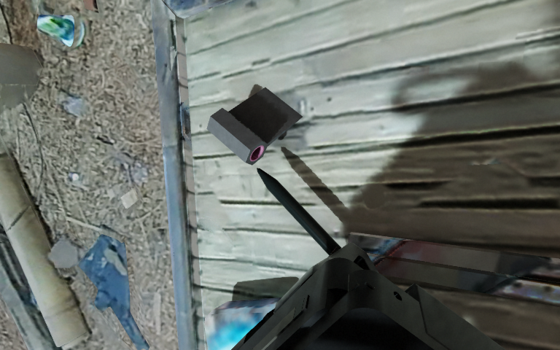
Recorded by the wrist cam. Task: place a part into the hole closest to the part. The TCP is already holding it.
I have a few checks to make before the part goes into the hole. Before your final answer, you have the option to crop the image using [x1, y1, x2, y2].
[230, 120, 330, 220]
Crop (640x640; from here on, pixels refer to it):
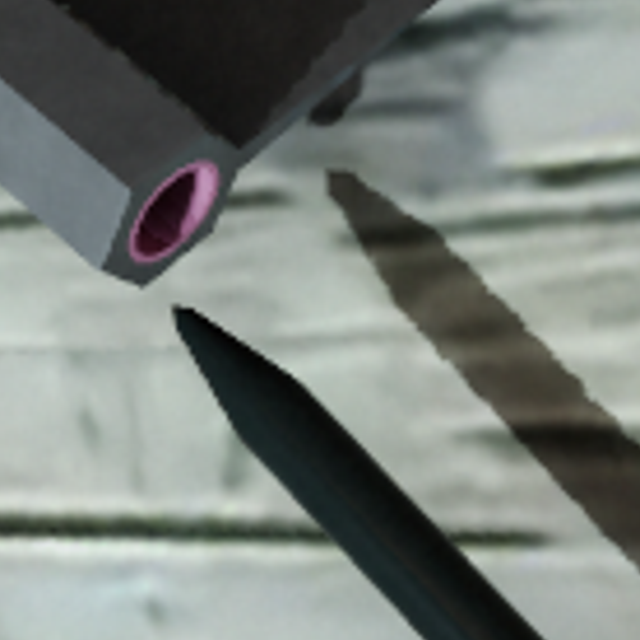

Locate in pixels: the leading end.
(170,303)

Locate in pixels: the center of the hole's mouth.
(174,212)

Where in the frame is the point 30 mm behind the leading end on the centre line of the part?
(393,542)

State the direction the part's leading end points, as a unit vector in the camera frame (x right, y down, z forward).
[-0.66, -0.69, 0.31]

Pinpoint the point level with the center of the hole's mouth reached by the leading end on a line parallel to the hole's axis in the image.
(161,295)

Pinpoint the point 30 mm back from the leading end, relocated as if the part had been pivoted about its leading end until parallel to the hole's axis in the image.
(411,514)

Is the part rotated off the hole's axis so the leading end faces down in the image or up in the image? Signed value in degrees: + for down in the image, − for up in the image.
-5.5

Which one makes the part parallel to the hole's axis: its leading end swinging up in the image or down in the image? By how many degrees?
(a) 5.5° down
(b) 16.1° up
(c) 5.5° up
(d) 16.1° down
a

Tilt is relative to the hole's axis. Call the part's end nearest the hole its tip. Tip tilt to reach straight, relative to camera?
3.3° away from the camera.

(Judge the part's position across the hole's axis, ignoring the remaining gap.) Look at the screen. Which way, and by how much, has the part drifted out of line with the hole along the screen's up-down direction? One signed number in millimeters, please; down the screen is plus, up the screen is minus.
+6.3 mm

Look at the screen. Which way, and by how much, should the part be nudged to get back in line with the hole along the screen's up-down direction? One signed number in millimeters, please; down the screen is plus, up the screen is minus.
-6.3 mm

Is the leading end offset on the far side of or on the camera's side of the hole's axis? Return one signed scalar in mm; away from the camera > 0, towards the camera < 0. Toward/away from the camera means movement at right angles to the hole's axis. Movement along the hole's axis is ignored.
8.9

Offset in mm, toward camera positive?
-8.9 mm
